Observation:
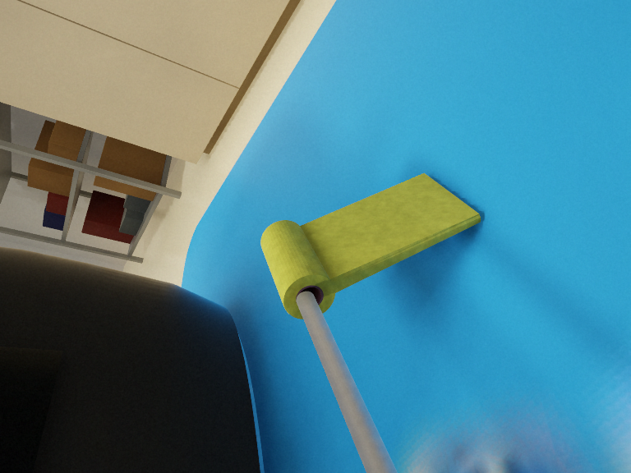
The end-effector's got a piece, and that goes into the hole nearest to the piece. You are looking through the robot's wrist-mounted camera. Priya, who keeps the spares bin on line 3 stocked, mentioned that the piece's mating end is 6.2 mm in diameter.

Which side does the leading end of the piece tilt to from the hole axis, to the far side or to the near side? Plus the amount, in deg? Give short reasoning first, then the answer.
If it were straight, the piece would be seen about 38° from end-on
It's seen about 39° from end-on
Its rear end leans 39 - 38 = 1° to the far side, so its leading end points to the near side
Answer: 1 degree to the near side

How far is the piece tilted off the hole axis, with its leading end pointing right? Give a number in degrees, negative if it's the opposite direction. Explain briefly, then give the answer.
Leading end at (304, 298)
50 mm back along its center line: (359, 422)
If it were straight, that would be at (360, 420)
The difference has a component of 1.3 px left
At about 4.32 px/mm, that's 1.3 / 4.32 = 0.3 mm
Its rear end leans asin(0.3 / 50) = 0° that way
Answer: 0

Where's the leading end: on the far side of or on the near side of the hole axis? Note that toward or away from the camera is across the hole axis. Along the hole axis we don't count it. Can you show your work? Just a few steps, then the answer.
Leading end at (304, 298), hole at (309, 297)
Gap along the axis ≈ 1.4 mm
Pushed straight in, it lands at (303, 295)
Its miss has a component of 4.1 px to the near side
Scale that way ≈ 2.44 px/mm
Offset = 4.1 / 2.44 = 1.7 mm
Answer: near side
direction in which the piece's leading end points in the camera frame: [-0.27, -0.47, 0.84]
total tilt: 1 degree
